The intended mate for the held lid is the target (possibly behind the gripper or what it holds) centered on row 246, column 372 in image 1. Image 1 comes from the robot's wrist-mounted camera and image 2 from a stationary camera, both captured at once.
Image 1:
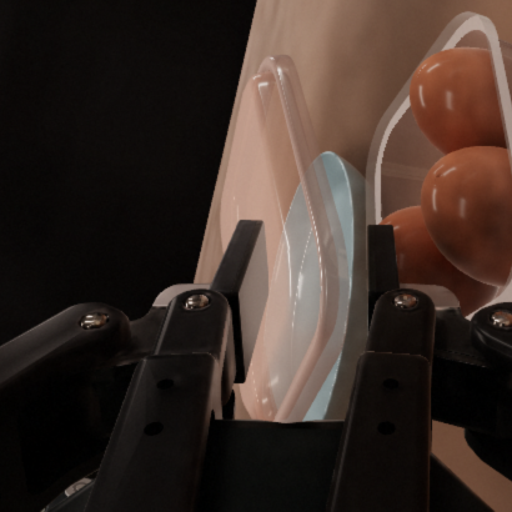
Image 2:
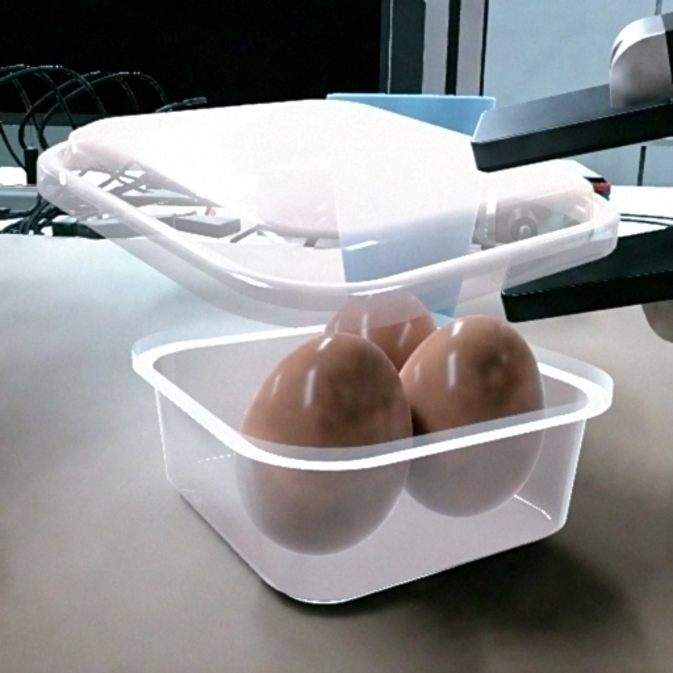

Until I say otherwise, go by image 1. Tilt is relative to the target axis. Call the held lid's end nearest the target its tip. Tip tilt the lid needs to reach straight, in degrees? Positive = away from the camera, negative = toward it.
-3°

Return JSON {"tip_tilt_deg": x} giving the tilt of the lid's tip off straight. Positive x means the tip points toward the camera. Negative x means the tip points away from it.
{"tip_tilt_deg": -3}

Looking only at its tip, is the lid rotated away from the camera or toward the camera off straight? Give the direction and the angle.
Away from the camera, 3°

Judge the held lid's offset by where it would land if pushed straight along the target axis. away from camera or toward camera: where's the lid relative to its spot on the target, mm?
away from camera, 3.9 mm

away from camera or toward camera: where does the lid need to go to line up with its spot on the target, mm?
toward camera, 3.9 mm

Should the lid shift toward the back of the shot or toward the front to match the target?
Toward the front

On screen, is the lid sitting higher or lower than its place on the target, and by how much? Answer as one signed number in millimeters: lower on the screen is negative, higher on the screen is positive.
-3.1 mm

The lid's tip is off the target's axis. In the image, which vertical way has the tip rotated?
Up

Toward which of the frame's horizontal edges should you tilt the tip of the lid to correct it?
Toward the bottom edge
